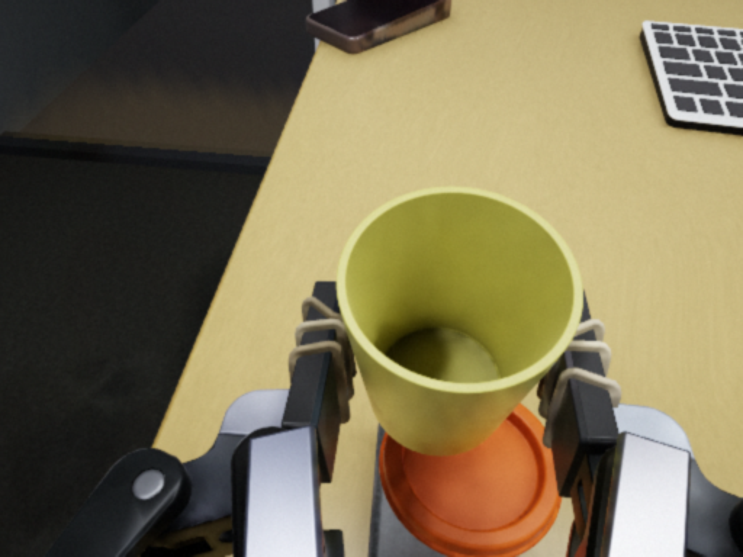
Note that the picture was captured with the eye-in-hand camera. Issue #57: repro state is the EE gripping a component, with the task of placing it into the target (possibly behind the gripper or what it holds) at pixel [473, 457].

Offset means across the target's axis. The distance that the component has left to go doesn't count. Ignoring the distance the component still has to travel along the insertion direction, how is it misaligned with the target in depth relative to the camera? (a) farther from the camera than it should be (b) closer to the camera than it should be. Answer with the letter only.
a
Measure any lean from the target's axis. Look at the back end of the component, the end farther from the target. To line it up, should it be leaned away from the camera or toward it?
Away
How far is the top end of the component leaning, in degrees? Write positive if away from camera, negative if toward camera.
-11°
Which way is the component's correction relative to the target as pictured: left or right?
Right
